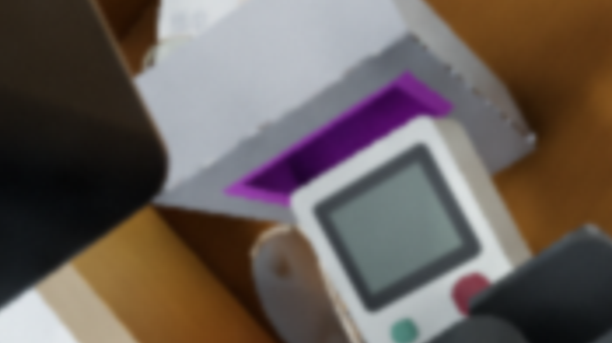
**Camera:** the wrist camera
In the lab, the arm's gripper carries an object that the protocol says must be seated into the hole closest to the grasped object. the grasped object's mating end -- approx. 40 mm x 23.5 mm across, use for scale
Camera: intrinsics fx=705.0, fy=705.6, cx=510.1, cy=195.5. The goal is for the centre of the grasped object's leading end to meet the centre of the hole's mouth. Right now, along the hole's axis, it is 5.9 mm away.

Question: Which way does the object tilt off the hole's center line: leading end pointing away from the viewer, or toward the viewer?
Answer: Toward
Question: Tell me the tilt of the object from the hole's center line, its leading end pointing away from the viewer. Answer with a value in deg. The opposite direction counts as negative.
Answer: -11
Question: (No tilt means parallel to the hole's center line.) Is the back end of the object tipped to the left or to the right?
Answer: right
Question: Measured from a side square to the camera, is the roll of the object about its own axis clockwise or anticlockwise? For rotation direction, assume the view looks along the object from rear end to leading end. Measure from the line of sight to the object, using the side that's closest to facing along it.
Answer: Anticlockwise
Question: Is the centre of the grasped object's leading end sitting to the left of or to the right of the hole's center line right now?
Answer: Right
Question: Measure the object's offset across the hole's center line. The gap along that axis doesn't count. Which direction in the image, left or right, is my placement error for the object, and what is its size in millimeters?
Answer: Right, 5.5 mm
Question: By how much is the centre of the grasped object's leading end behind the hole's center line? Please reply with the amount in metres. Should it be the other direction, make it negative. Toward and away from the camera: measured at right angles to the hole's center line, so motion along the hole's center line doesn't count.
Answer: -0.0025
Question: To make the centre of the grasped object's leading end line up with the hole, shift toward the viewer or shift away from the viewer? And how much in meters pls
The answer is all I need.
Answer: Away, 0.0025 m
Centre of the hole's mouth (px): [345, 147]
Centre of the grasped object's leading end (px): [374, 154]
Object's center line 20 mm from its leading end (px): [413, 226]
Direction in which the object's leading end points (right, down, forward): [-0.48, -0.88, 0.03]
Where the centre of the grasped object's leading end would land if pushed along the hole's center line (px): [364, 134]
